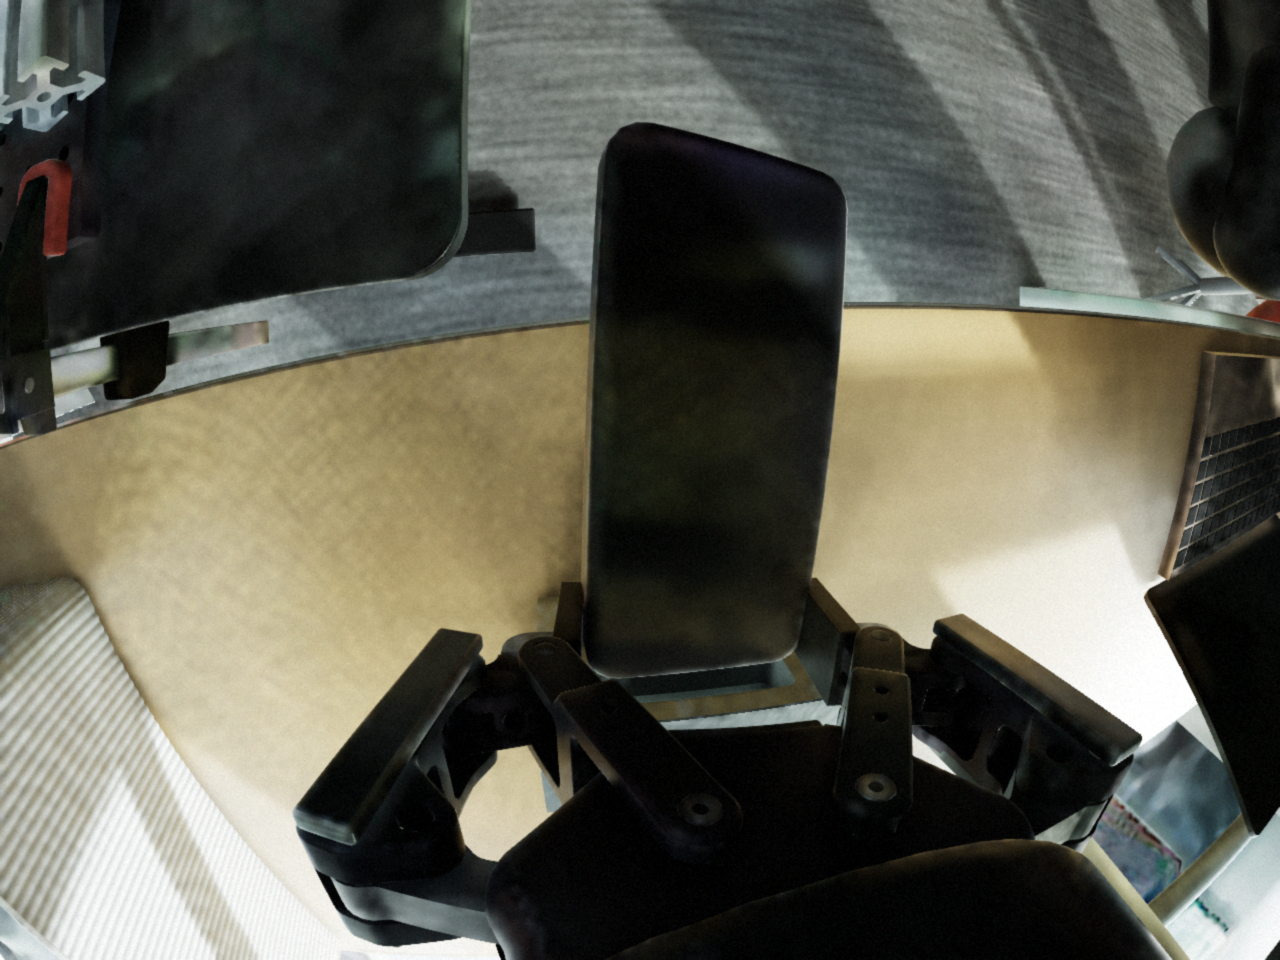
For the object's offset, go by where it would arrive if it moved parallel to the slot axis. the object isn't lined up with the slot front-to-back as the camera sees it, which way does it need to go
back, away from the camera

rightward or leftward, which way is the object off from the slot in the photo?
leftward
